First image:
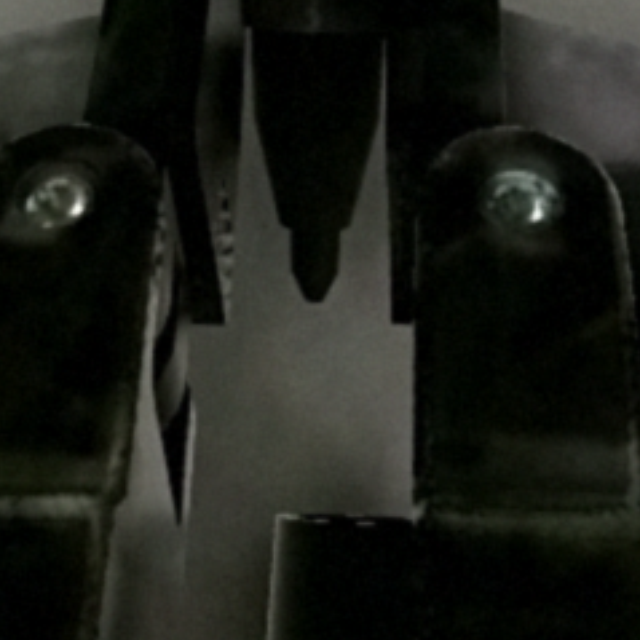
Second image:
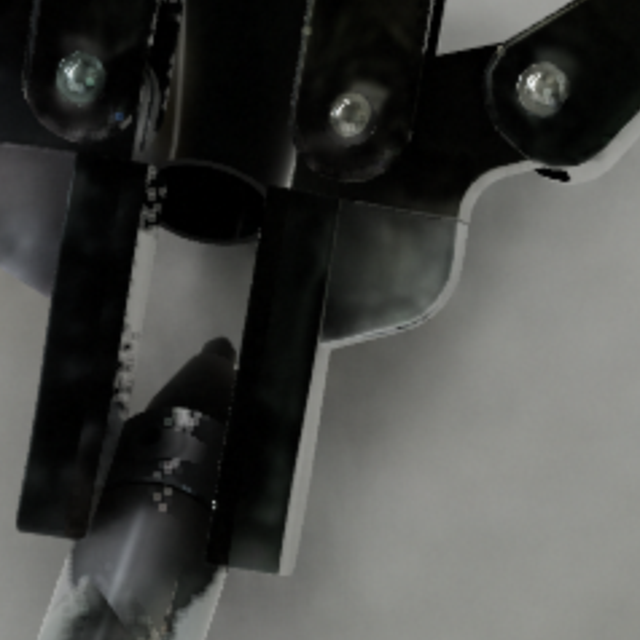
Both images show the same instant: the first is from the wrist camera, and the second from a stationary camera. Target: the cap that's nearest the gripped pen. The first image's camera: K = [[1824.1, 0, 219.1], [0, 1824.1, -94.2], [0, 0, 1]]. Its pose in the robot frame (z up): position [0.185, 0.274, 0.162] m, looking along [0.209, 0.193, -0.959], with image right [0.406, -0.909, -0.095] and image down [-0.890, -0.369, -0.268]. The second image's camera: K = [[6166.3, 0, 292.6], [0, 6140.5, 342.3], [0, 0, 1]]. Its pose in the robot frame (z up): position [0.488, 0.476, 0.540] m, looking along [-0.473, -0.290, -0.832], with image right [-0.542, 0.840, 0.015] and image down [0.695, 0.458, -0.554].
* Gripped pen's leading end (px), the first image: [314, 303]
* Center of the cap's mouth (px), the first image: [375, 520]
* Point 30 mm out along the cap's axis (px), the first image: [381, 142]
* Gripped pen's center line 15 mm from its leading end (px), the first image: [316, 123]
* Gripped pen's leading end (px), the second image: [223, 340]
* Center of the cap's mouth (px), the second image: [205, 202]
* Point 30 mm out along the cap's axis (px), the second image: [147, 439]
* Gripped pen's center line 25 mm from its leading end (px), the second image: [176, 477]
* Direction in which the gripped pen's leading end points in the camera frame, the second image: [0.18, -0.55, 0.81]
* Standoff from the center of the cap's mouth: 16.6 mm
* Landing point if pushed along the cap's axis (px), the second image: [254, 210]
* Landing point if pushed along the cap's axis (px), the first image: [308, 517]
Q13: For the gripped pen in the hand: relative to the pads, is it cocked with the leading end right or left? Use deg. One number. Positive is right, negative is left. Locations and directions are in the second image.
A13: 1.3
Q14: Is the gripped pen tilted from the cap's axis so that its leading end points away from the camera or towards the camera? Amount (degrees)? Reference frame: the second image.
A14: 22.4° away
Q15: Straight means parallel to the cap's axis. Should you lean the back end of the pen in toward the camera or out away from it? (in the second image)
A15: away
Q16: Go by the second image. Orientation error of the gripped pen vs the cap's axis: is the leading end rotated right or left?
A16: Right
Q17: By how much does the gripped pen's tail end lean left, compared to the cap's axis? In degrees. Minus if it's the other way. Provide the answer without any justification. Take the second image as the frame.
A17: 3.1
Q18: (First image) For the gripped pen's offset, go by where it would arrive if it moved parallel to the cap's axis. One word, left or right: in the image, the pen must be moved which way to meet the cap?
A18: right
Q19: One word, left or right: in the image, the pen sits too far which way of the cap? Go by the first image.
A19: left
